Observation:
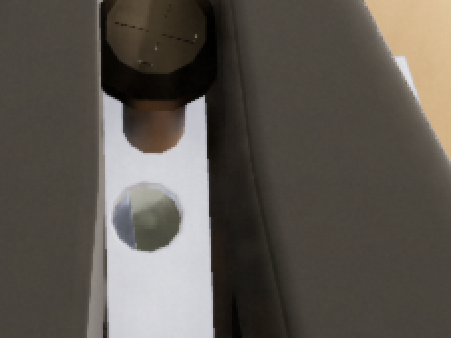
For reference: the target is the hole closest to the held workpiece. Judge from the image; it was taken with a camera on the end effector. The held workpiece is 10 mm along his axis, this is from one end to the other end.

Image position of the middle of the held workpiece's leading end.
(153, 129)
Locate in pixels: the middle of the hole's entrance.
(146, 216)
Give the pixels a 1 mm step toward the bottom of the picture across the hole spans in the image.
16.5
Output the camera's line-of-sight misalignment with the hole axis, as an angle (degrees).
11.6
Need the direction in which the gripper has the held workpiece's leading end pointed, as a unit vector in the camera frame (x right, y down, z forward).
[-0.02, 0.48, 0.88]
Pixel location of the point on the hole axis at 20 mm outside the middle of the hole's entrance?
(157, 134)
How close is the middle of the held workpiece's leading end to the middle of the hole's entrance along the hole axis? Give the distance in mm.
Unclear from nearly end-on: roughly 20 to 31 mm. A look from the side would help.
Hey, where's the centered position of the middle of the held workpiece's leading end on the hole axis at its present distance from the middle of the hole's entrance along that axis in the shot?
(163, 94)
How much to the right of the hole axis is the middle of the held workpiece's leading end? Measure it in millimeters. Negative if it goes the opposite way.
-0.4
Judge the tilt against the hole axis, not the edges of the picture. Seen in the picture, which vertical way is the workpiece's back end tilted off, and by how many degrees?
Up, 9.2°
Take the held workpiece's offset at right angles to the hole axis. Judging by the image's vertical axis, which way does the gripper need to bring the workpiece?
Up
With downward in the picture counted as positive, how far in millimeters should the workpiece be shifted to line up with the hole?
-1.7 mm
